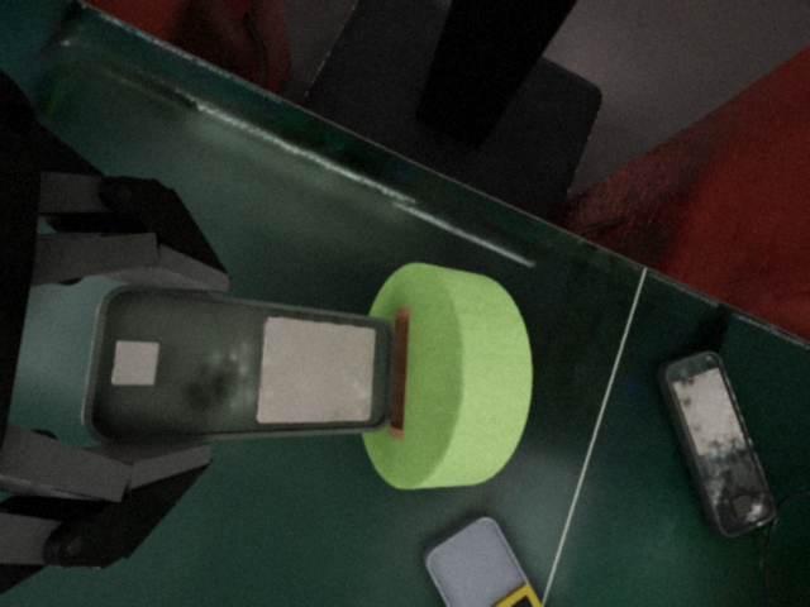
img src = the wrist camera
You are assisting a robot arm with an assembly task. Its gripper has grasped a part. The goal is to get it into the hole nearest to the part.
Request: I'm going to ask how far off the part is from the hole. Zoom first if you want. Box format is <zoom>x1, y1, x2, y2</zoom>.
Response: <zoom>70, 110, 520, 560</zoom>
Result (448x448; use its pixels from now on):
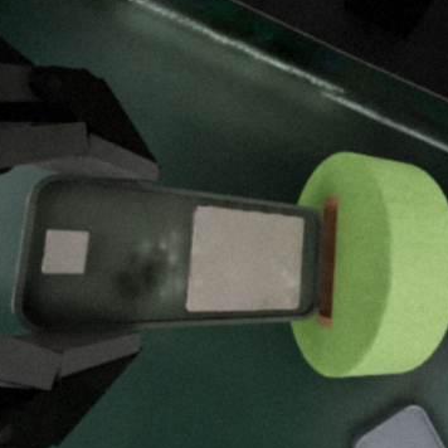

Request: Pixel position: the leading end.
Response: (314, 262)

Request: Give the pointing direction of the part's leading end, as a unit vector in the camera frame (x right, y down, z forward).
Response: [0.78, 0.13, 0.61]

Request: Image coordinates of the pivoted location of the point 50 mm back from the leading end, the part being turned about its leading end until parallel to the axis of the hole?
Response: (206, 255)

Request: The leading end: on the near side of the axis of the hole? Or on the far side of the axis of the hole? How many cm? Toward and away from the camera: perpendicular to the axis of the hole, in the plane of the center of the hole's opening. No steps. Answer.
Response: far side, 0.5 cm

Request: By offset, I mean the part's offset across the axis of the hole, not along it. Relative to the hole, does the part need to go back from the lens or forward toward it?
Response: Forward toward the lens, 5 mm.

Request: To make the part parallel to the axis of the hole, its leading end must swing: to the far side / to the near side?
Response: near side

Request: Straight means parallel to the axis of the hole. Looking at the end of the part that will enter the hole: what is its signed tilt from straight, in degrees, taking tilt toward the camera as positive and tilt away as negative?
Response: -10°

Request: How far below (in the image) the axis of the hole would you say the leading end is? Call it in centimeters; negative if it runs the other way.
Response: 0.2

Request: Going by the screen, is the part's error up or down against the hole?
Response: The error is down on the screen.

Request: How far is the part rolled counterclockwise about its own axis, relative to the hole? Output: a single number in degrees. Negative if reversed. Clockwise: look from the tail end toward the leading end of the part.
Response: -1

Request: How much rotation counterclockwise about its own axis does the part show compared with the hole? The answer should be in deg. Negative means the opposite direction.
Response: -1

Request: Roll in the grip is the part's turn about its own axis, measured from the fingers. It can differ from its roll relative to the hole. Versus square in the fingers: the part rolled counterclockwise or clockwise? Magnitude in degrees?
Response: clockwise, 1°

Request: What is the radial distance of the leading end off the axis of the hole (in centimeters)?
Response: 0.5 cm
